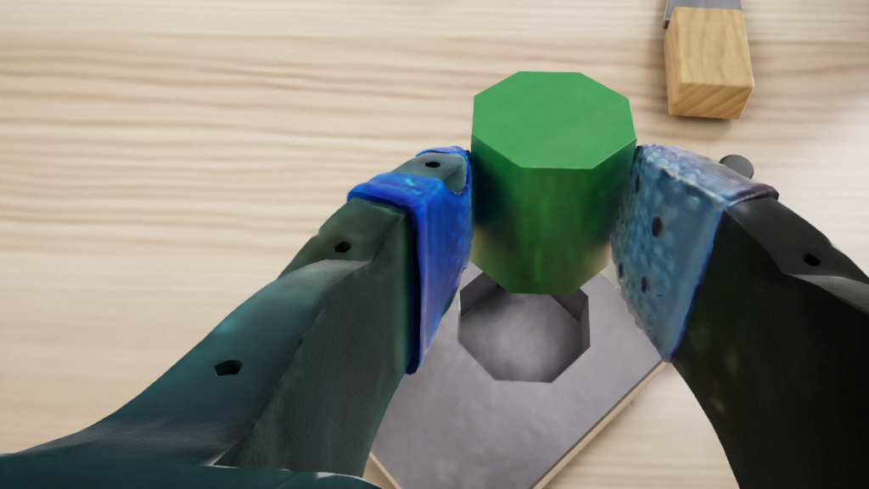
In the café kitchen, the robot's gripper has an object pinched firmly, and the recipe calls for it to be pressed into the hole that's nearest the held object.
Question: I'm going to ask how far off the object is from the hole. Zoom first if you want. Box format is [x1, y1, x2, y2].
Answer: [300, 40, 690, 430]
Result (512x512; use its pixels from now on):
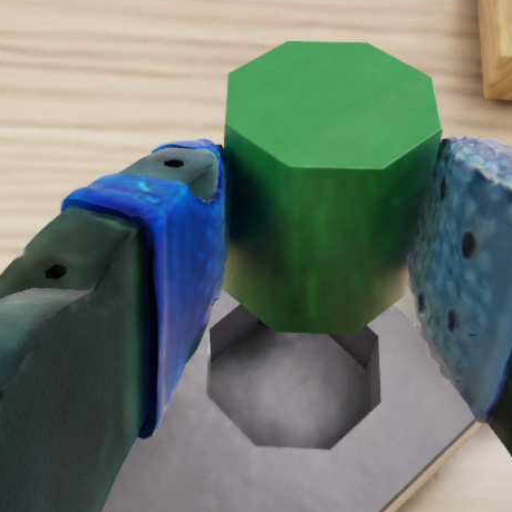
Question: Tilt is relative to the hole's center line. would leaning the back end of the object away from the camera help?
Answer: no
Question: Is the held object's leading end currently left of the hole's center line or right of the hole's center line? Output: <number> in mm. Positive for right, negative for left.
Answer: 0.2
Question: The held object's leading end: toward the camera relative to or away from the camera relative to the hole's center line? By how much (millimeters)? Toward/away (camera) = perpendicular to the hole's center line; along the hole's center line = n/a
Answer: 0.1 mm away
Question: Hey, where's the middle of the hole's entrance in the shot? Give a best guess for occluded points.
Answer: (293, 364)
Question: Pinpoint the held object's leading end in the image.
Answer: (311, 266)
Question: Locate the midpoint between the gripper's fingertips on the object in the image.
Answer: (319, 149)
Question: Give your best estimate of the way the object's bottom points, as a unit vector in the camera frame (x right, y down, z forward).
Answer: [0.03, 0.68, 0.73]
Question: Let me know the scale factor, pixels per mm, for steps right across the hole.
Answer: 6.0
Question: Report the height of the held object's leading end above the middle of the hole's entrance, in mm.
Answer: 35.0
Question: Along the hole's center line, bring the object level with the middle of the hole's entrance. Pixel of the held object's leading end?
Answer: (294, 364)
